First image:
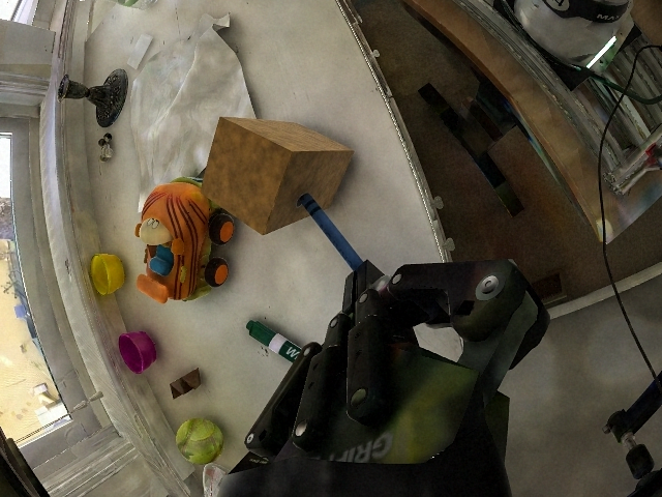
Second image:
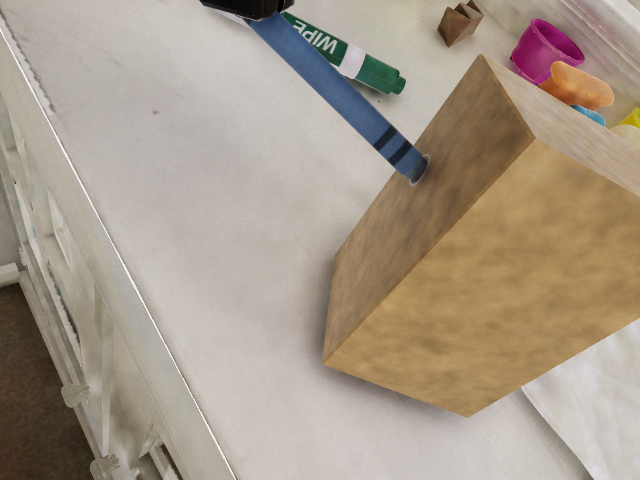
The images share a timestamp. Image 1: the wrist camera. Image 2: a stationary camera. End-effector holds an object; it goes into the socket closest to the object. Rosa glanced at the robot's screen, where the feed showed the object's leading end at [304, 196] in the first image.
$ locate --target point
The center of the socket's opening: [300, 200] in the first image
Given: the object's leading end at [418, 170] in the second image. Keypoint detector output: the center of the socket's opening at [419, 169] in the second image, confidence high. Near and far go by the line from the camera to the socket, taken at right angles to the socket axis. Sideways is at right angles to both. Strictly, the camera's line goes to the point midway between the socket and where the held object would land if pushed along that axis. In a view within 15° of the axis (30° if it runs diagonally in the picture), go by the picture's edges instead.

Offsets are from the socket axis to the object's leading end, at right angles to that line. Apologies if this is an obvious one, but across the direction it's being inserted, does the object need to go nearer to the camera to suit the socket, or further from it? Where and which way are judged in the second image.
further

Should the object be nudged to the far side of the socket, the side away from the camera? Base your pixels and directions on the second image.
Yes

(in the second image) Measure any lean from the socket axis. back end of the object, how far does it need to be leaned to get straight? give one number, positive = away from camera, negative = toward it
-11°

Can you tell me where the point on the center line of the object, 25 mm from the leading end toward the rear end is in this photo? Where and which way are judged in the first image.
[327, 226]

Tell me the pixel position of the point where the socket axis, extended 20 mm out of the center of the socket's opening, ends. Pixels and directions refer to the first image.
[326, 216]

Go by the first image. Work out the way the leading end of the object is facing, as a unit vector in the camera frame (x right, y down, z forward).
[-0.59, -0.77, 0.25]

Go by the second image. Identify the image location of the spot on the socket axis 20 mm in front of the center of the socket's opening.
[359, 139]

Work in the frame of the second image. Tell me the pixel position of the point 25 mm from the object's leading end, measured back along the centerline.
[354, 108]

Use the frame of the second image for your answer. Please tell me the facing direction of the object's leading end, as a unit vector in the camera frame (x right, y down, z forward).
[0.73, 0.68, 0.10]

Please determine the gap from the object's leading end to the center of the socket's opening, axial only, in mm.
1.7

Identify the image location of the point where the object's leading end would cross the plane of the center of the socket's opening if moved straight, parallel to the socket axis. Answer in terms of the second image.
[423, 173]

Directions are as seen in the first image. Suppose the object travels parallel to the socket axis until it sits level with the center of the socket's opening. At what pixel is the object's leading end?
[301, 195]
